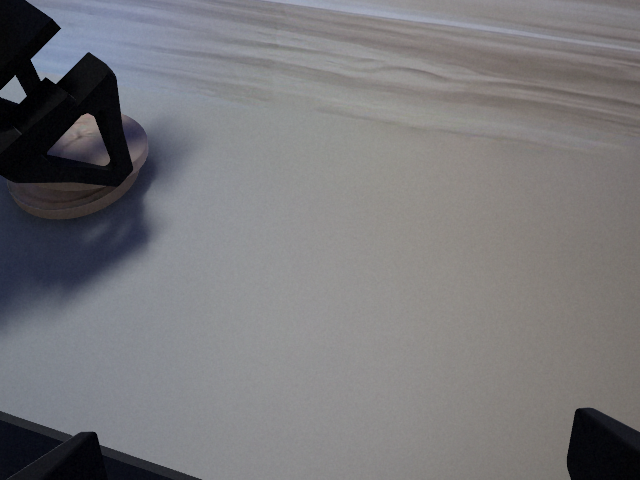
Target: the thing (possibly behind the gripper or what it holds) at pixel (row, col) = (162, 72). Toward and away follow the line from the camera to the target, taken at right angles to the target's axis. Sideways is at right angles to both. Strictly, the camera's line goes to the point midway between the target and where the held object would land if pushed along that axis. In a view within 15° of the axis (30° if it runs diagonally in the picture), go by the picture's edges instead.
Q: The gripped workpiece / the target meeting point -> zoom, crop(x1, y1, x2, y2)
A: crop(0, 10, 270, 280)
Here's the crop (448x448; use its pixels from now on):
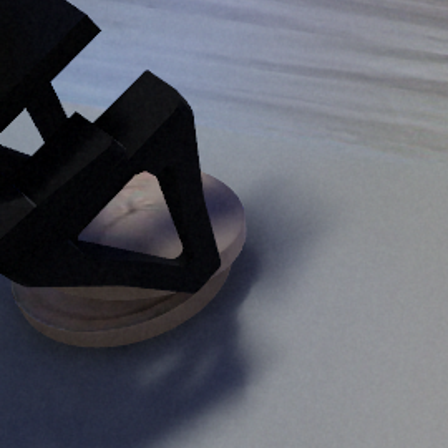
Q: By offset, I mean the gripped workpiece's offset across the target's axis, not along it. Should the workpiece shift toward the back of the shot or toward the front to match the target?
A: Toward the back
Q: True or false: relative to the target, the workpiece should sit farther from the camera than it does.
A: True
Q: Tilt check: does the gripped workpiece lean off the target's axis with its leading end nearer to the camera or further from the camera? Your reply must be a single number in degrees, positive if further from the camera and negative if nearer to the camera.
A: -4
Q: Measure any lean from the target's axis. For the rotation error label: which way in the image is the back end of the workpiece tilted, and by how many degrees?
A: Right, 13°
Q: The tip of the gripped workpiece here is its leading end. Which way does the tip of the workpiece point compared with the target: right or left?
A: Left
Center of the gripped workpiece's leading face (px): [133, 235]
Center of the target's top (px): [120, 253]
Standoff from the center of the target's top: 0.0099 m
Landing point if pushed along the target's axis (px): [142, 255]
